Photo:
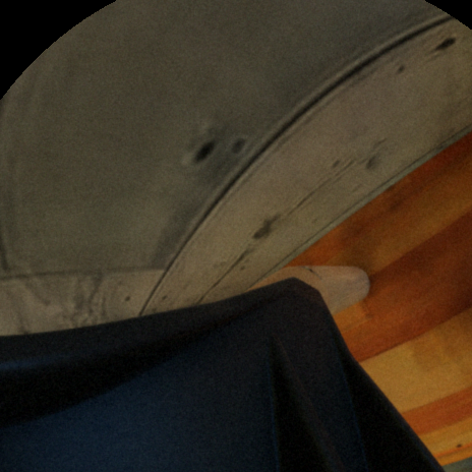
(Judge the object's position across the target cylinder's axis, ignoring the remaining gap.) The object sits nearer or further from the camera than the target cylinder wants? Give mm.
Nearer, 3.4 mm.

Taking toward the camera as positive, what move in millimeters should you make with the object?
-3.4 mm

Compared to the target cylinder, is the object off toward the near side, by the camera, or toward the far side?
Toward the near side, 3.4 mm.

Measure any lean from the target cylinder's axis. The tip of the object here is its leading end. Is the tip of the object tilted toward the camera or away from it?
away

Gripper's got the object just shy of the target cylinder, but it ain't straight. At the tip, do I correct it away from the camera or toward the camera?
Toward

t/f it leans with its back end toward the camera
true

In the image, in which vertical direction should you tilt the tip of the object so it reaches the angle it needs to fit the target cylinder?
Down

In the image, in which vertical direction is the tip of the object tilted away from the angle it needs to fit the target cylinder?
Up
